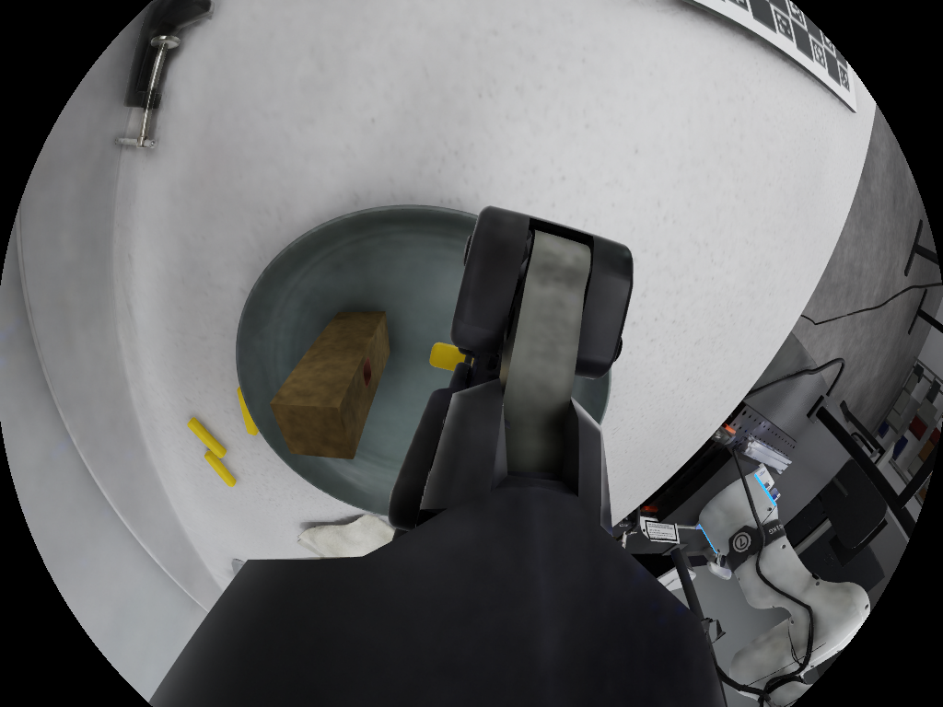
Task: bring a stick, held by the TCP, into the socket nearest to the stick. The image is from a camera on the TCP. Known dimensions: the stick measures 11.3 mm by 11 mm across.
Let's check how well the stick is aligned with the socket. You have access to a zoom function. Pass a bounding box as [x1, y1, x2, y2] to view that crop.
[320, 250, 490, 420]
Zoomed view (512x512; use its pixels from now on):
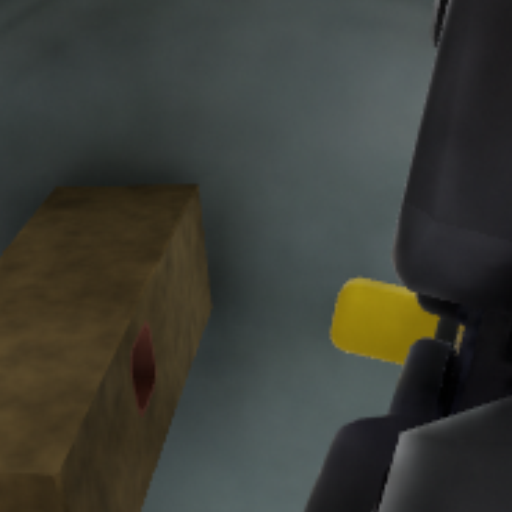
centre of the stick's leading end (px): (336, 310)
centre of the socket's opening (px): (143, 368)
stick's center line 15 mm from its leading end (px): (428, 331)
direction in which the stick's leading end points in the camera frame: [-0.97, -0.22, -0.04]
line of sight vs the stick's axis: 85°
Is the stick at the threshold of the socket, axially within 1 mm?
no
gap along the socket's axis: 32.7 mm
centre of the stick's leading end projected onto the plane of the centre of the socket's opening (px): (137, 309)
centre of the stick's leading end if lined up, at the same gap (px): (338, 370)
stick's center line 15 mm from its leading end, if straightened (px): (430, 310)
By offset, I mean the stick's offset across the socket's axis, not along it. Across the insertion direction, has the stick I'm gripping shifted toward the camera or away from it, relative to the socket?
It has shifted toward the camera.
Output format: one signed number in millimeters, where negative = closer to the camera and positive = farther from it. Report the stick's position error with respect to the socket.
-3.7
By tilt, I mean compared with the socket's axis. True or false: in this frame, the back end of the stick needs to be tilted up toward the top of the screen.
True
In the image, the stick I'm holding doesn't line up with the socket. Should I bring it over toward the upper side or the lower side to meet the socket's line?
lower
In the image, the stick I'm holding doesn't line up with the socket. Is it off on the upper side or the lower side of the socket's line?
upper
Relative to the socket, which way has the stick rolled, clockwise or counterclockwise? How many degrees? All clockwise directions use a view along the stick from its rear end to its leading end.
clockwise, 19°
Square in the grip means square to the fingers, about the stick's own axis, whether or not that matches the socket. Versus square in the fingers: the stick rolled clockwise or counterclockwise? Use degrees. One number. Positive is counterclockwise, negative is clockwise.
-11
